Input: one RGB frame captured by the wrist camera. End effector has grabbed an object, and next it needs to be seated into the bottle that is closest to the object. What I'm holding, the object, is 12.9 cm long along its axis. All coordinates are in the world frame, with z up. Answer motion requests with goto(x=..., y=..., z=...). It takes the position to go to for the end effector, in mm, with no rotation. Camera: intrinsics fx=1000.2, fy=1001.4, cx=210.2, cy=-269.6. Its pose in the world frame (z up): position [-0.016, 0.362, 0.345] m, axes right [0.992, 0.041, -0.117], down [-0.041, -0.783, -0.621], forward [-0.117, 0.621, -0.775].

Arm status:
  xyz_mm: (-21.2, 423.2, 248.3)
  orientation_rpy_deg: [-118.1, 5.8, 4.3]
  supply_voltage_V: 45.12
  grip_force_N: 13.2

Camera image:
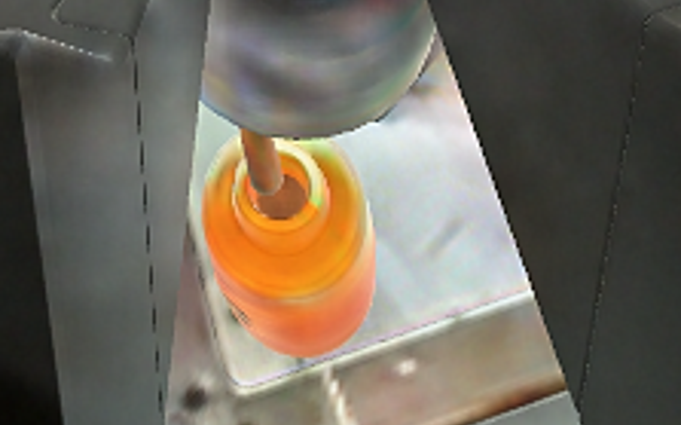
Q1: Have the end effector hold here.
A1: goto(x=-21.2, y=423.2, z=248.3)
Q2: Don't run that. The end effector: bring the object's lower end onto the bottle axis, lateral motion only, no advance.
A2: goto(x=-20.8, y=430.0, z=248.3)
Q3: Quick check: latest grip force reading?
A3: 13.2 N
